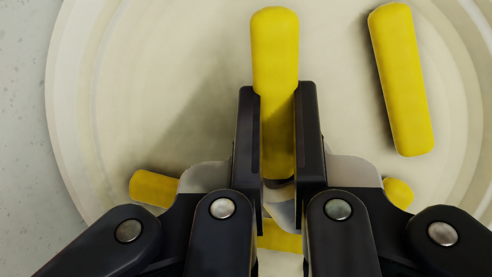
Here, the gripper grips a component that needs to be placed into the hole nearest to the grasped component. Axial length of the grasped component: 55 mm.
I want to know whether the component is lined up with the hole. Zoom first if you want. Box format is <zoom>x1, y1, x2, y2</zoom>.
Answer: <zoom>130, 60, 340, 270</zoom>
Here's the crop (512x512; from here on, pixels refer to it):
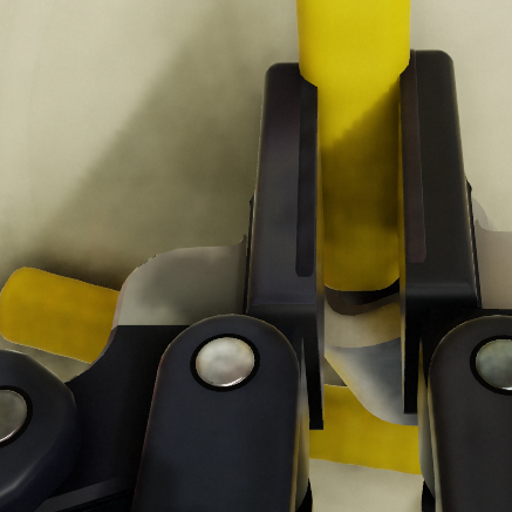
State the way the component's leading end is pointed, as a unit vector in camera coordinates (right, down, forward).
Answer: [0.06, 0.80, 0.60]
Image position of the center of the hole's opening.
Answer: (389, 262)
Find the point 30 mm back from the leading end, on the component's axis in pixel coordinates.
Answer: (354, 86)
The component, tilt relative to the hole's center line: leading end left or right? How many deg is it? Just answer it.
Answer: left, 25°
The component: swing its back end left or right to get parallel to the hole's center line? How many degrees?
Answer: left, 25°
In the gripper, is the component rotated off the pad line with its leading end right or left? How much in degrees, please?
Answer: 0°
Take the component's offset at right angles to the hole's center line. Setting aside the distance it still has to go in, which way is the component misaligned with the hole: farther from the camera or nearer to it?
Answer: Nearer
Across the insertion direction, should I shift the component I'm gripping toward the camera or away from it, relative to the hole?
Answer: I should shift it away from the camera.
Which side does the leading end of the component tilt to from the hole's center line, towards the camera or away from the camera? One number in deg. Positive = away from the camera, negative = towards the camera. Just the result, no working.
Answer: 11
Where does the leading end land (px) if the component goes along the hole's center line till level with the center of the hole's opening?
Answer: (363, 286)
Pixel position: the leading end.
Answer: (357, 278)
